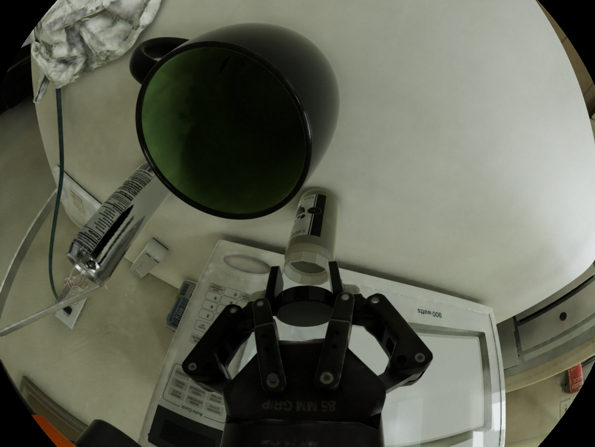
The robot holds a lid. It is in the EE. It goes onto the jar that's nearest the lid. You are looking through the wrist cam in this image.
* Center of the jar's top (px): (306, 274)
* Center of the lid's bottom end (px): (305, 301)
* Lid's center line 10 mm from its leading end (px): (305, 313)
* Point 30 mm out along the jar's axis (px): (299, 307)

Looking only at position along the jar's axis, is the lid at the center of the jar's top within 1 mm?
No
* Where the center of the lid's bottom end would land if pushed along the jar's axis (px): (310, 274)

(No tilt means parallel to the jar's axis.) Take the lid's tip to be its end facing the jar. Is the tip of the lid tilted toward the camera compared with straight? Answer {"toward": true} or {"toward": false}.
{"toward": false}

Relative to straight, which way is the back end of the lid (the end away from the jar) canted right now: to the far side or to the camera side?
Camera side
